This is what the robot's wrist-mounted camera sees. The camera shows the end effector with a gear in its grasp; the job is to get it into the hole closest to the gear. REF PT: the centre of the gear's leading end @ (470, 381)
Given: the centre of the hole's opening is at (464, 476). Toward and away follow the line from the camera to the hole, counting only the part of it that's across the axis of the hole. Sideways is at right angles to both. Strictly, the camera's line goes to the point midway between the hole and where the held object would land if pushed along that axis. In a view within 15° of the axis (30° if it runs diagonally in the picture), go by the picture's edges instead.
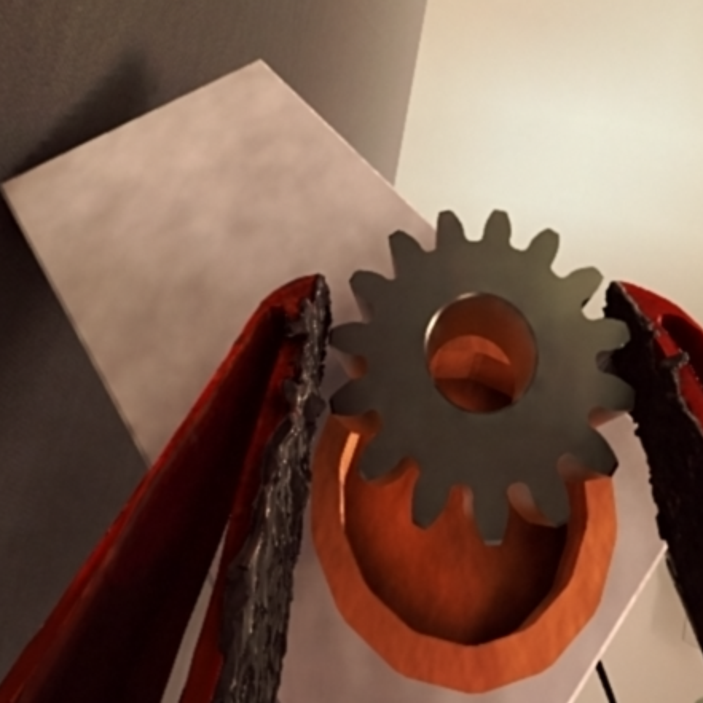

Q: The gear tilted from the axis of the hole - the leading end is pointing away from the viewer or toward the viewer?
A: Away

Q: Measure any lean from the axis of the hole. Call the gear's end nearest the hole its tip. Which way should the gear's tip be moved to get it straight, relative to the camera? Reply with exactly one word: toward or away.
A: toward

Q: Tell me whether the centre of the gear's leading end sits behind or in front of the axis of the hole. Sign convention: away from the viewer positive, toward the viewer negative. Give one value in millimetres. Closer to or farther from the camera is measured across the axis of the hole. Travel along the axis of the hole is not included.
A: 9.8

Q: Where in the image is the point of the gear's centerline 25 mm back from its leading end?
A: (481, 350)

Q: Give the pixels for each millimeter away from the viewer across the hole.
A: 6.3

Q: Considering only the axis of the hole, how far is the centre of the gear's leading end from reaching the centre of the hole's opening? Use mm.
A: Hard to tell when looking along the axis: about 11 to 25 mm. A look from the side would settle it.

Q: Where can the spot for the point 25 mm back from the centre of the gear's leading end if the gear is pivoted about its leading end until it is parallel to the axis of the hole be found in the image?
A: (491, 320)

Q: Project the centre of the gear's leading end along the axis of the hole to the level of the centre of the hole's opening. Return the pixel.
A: (461, 409)

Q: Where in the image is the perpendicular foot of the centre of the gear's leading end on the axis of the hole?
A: (474, 454)
